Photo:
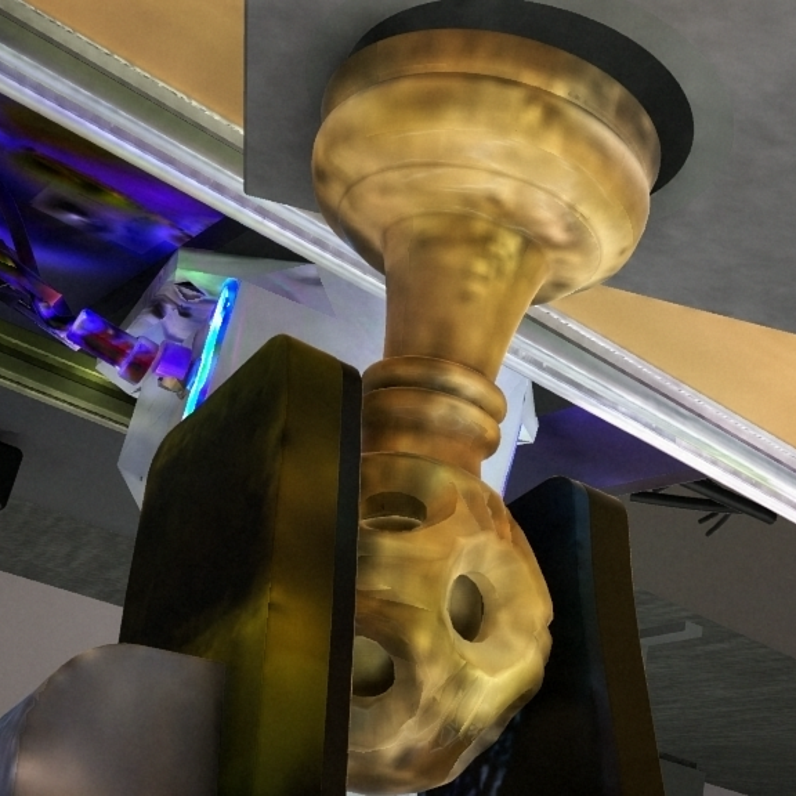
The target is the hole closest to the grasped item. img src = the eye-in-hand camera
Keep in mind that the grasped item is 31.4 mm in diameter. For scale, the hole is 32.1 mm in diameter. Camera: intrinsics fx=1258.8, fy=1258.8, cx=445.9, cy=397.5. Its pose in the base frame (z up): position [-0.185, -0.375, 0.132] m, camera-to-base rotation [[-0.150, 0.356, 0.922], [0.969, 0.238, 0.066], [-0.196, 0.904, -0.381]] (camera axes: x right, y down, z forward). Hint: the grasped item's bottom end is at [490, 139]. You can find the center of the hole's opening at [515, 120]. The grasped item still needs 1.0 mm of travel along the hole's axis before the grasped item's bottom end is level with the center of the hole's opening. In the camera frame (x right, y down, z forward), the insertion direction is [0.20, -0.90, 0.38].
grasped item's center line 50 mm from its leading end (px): [377, 674]
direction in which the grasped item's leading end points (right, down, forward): [0.19, -0.90, 0.39]
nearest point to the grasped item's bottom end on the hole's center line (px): [513, 129]
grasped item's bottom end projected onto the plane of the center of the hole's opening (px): [491, 131]

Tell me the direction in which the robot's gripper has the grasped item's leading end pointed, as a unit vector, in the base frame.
[0.01, -0.01, -1.00]

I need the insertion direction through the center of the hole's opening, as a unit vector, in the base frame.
[0.00, 0.00, -1.00]

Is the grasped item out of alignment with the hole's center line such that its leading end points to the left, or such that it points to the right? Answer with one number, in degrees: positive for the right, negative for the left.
0

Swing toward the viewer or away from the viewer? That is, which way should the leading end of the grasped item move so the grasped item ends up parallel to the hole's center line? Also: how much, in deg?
toward, 1°

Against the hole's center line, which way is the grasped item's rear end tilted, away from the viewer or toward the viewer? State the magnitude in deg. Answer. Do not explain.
toward, 1°

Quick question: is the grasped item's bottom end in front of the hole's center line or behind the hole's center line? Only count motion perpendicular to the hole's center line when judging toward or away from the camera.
behind

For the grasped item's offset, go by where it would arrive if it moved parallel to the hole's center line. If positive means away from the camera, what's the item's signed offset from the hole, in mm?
+2.4 mm

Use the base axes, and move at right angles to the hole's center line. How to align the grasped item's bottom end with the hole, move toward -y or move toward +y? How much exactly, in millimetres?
+y, 1.7 mm
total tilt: 1°
